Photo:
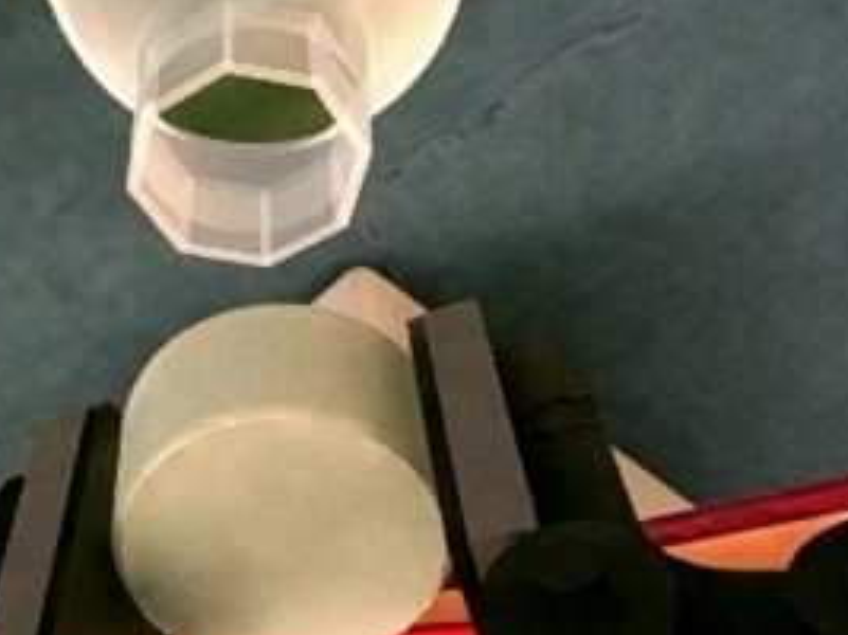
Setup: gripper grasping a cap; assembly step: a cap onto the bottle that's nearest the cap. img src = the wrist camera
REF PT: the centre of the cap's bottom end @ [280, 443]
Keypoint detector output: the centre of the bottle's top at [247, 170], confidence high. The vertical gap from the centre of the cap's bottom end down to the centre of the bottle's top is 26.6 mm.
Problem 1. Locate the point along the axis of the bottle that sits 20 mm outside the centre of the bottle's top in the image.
[246, 288]

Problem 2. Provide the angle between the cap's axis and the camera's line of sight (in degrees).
35 degrees

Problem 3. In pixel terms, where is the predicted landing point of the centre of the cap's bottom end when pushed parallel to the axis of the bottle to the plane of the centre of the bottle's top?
[276, 276]

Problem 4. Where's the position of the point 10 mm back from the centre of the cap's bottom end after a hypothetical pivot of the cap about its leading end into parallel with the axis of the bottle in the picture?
[281, 519]

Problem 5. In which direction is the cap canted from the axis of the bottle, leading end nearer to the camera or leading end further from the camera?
further

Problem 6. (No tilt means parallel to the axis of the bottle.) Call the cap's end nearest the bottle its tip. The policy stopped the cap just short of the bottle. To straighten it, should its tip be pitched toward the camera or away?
Its tip should be pitched toward the camera.

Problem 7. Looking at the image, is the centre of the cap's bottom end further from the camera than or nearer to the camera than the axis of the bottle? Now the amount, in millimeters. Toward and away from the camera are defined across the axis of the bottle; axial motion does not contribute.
further, 14.4 mm

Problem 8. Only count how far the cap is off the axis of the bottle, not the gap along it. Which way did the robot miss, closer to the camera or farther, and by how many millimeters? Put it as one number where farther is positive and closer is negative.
+14.4 mm
